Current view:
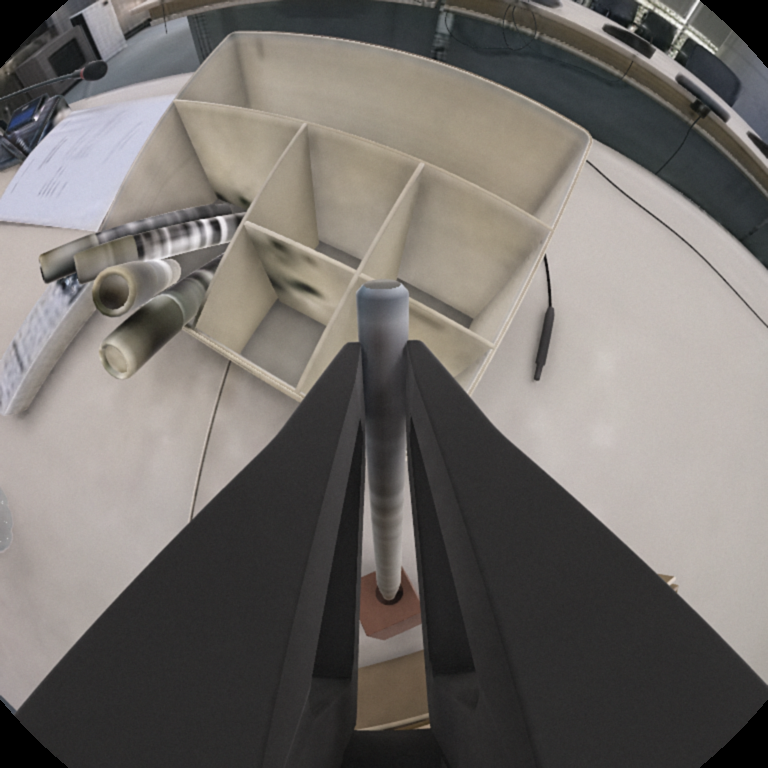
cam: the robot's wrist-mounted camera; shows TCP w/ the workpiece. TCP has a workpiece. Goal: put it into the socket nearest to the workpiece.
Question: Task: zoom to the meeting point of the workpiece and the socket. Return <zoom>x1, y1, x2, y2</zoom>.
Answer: <zoom>340, 540, 440, 640</zoom>
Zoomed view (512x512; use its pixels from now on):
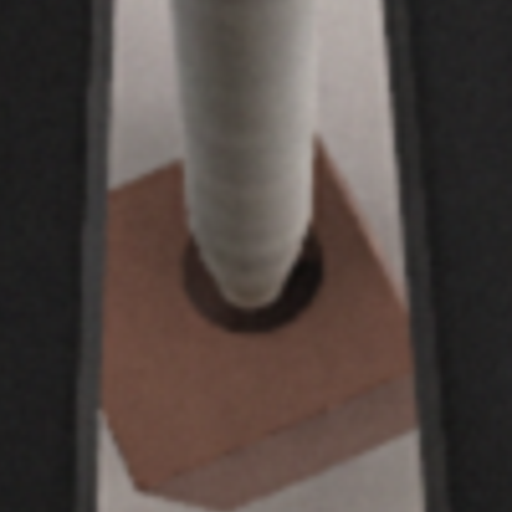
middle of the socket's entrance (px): (252, 267)
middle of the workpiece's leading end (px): (250, 283)
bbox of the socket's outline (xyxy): [181, 200, 324, 334]
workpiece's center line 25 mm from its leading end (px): (248, 167)
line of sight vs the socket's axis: 15 deg
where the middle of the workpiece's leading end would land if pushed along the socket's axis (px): (253, 286)
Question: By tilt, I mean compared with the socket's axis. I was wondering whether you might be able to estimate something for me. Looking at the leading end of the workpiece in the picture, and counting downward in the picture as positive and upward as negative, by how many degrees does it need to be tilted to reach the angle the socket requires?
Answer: -11°
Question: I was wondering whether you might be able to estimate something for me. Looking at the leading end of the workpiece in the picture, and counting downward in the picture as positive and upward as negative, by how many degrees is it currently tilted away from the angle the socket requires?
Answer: +11°
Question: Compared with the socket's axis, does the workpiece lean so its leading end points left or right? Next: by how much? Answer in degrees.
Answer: 10 deg left
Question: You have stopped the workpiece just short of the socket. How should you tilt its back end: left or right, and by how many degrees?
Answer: Left, 10°
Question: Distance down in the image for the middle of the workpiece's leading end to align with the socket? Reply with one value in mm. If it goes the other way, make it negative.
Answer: -2
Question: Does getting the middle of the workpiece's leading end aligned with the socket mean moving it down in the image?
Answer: no
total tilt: 15 deg
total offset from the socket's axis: 2 mm
